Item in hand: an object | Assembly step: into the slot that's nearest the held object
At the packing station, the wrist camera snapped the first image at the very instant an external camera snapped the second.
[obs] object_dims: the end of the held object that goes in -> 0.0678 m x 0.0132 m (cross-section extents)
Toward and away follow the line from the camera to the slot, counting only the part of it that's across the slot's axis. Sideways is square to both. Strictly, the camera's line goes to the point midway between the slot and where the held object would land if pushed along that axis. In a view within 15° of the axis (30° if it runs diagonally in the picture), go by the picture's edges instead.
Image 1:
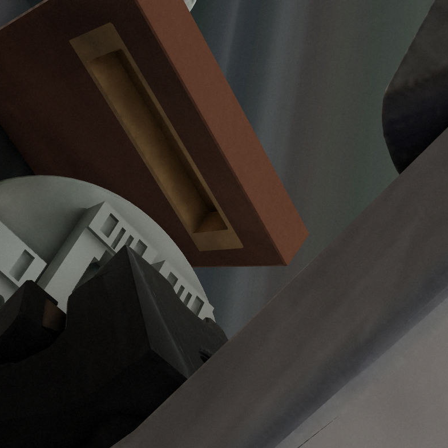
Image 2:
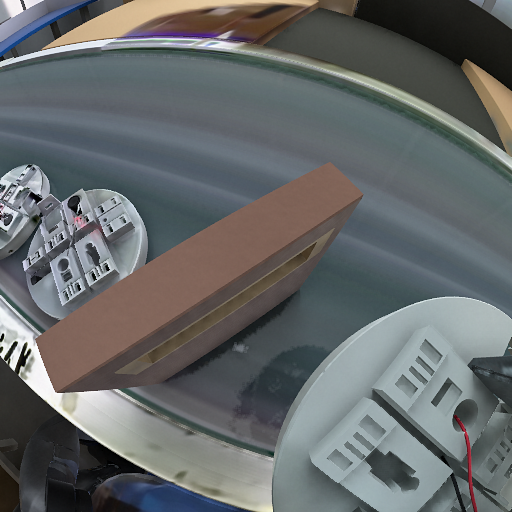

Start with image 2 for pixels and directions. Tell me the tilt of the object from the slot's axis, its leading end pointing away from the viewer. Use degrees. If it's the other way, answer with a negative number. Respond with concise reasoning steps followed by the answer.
If it were straight, the object would be seen about 100° from end-on
It's seen about 97° from end-on
Its rear end leans 100 - 97 = 3° toward the viewer, so its leading end points away from the viewer
So: 3
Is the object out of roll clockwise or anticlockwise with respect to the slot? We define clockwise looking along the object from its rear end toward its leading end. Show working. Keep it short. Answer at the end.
Across its leading end, its midline runs from (297, 390) to (355, 329)
Matched to the slot, that would run from (298, 390) to (353, 330)
So it's rolled about 8° anticlockwise
So: Anticlockwise
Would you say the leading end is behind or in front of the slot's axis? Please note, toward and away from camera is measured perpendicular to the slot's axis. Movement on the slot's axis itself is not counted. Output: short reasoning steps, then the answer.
Image 2: leading end at (327, 359), slot at (233, 305)
Image 1: leading end at (148, 231), slot at (159, 148)
Let g be the gap along the axis, d the offset away from image 2's camera, and s the offset to the right in image 2
s ≈ 13.1 mm
In image 2 it looks 28.9 mm out along the axis: 0.98 g + 0.2 d - 0.02 s = 28.9
In image 1 it looks 20.0 mm out along the axis: 0.78 g + 0.62 d + 0.12 s = 20.0
Solving: g = 31.9 mm, d = -10.4 mm
So: In front
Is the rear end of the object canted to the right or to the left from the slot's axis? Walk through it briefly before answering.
Leading end at (327, 359)
50 mm back along its center line: (432, 453)
If it were straight, that would be at (412, 466)
The difference has a component of 22.5 px to the right
At about 3.14 px/mm, that's 22.5 / 3.14 = 7.2 mm
Its rear end leans asin(7.2 / 50) = 8° that way, so its leading end points to the left
So: Right
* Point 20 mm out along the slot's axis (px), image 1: (125, 184)
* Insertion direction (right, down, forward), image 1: [0.59, -0.63, 0.50]
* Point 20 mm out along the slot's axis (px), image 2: (268, 353)
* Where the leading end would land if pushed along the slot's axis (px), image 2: (261, 275)
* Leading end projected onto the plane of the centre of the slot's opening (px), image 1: (202, 169)
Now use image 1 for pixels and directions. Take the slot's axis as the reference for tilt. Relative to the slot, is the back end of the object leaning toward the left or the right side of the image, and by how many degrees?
Toward the right side, 9 degrees
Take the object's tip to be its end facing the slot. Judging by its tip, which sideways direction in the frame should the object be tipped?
Right
